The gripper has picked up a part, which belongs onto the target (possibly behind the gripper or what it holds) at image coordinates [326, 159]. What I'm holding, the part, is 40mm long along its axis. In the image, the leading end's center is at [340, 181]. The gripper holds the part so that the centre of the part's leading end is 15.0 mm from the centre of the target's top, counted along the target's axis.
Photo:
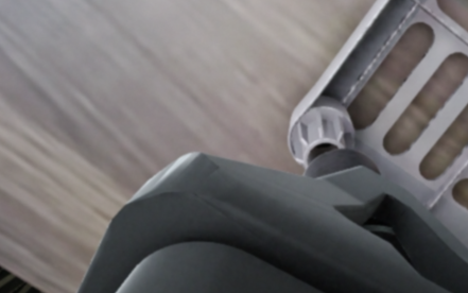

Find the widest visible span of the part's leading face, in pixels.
79 px
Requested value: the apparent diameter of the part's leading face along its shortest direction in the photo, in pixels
67 px
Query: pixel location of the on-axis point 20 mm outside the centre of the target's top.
[331, 186]
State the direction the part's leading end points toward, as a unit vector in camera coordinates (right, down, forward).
[-0.11, -0.41, 0.91]
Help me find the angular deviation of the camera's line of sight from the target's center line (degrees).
22°
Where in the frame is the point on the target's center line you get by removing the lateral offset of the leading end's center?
[330, 179]
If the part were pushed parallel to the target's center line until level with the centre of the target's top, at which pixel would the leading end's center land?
[335, 161]
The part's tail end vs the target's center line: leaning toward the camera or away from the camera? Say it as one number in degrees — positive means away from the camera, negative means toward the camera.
+7
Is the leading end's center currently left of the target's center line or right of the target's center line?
Right
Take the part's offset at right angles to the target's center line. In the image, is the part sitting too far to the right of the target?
Yes
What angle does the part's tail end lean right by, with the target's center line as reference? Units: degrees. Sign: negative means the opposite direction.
0
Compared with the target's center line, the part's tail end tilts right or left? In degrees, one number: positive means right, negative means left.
0
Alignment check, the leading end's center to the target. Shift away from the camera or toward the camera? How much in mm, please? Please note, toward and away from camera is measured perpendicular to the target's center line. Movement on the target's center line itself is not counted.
Toward, 1.3 mm
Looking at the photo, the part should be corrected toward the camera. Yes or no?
Yes
